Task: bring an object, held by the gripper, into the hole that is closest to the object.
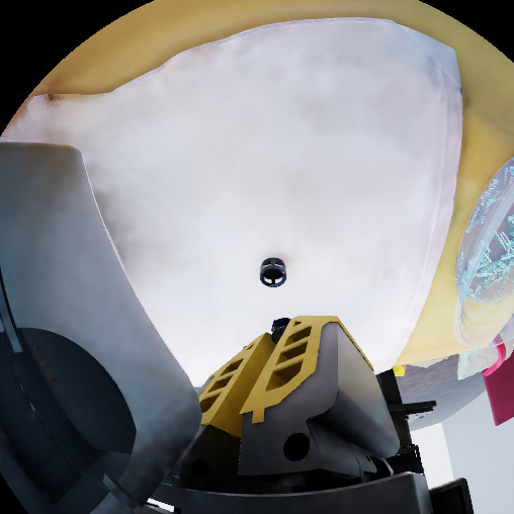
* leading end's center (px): (285, 327)
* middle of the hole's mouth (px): (273, 277)
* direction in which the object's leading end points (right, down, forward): [0.00, -0.63, 0.78]
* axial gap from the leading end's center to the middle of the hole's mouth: 34.0 mm
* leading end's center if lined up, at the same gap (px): (272, 322)
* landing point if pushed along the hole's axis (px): (283, 282)
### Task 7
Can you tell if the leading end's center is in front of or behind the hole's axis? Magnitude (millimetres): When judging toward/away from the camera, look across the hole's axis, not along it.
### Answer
behind, 3.5 mm
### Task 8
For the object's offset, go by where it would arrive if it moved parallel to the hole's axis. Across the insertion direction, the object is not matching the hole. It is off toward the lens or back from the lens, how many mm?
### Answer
Back from the lens, 3.5 mm.
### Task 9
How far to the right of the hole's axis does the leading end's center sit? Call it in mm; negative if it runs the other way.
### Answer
6.5
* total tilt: 7°
